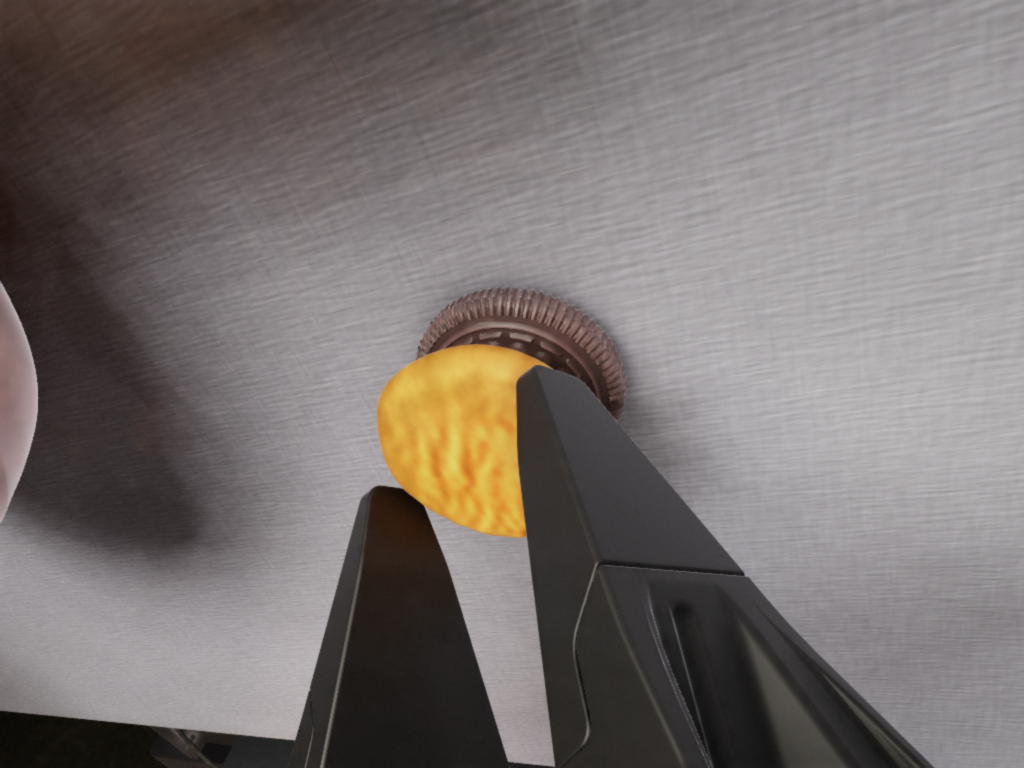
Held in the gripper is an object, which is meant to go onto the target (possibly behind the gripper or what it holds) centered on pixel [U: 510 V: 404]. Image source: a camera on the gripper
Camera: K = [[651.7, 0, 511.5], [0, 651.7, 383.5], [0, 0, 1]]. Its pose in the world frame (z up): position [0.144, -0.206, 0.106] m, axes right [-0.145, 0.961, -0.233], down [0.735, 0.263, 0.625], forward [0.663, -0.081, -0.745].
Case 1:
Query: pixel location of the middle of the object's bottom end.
(498, 439)
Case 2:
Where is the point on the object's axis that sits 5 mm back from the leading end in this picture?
(491, 458)
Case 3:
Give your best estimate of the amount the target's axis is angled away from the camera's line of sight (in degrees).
44
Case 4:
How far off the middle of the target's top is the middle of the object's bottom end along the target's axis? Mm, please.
15.1 mm
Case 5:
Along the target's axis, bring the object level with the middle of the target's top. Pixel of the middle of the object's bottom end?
(517, 386)
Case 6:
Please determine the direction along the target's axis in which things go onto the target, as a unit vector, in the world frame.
[0.00, 0.00, -1.00]
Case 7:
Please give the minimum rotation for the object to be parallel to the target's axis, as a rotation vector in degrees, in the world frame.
[-1, 0, 0]
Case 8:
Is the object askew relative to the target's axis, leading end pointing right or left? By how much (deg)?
1° right
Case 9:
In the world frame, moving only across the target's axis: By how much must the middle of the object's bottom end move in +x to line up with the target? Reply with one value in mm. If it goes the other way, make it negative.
5.1
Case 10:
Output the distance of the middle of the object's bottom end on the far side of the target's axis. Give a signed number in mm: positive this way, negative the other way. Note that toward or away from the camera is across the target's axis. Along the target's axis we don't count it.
-5.1
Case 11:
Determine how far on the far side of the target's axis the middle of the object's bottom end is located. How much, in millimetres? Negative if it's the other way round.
-5.1
